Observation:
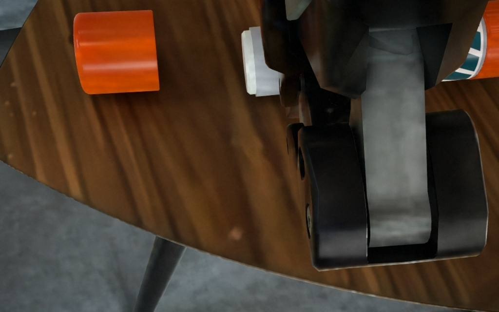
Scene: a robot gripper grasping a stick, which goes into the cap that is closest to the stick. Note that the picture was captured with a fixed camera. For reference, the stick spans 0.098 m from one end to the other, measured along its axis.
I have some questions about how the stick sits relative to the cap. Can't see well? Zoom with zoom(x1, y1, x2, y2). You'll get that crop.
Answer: zoom(90, 0, 310, 220)
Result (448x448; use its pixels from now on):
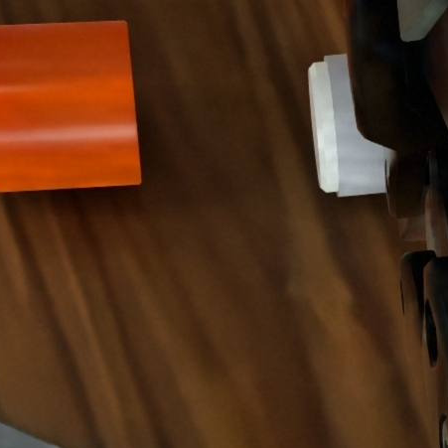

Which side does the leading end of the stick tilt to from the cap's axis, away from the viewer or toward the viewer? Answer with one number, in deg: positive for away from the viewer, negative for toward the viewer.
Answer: 8.0

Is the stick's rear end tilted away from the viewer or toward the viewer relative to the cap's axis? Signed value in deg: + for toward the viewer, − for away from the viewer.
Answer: 8.0

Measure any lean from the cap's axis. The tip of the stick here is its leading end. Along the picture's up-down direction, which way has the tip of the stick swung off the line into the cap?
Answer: Downward

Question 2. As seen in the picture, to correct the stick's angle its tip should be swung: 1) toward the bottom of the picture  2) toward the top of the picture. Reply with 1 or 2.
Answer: 2

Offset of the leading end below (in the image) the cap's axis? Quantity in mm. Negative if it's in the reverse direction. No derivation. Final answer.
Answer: 6

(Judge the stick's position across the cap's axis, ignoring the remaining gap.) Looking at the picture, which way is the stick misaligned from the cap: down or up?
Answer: Down

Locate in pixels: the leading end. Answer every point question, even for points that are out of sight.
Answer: (313, 129)

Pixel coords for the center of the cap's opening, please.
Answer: (134, 103)

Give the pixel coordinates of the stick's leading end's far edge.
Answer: (311, 127)

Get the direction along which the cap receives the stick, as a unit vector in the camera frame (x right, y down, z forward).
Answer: [-0.98, 0.09, -0.17]

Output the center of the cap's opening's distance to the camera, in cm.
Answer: 17.8 cm

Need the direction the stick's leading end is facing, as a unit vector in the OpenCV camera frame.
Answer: [-0.99, 0.10, -0.03]

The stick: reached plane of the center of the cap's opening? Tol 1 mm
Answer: no

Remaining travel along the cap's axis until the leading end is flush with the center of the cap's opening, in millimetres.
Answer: 30 mm

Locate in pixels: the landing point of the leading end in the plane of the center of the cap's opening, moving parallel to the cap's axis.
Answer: (137, 139)

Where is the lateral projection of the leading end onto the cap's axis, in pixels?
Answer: (310, 94)
